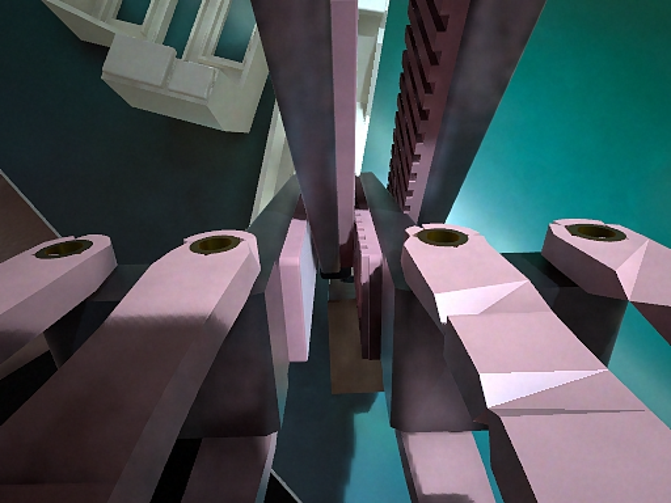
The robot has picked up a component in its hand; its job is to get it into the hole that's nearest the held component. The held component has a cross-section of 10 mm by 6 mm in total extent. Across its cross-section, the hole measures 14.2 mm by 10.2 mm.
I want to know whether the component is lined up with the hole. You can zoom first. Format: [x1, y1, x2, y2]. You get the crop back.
[250, 180, 460, 390]
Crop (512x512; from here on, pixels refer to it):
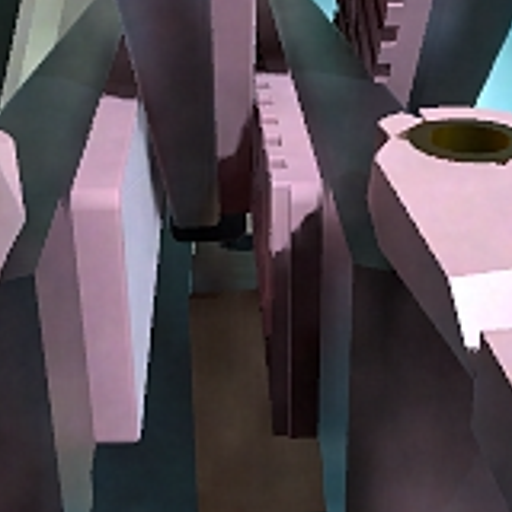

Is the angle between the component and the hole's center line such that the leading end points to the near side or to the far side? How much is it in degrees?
Far side, 7 degrees

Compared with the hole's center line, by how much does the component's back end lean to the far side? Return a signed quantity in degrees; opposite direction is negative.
-7
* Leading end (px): (208, 238)
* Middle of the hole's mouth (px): (280, 240)
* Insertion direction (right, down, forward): [0.04, 0.99, 0.13]
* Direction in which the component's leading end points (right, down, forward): [0.03, 0.97, 0.25]

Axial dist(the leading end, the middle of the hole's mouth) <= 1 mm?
Yes
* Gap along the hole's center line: 0.6 mm
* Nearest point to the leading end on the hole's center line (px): (280, 235)
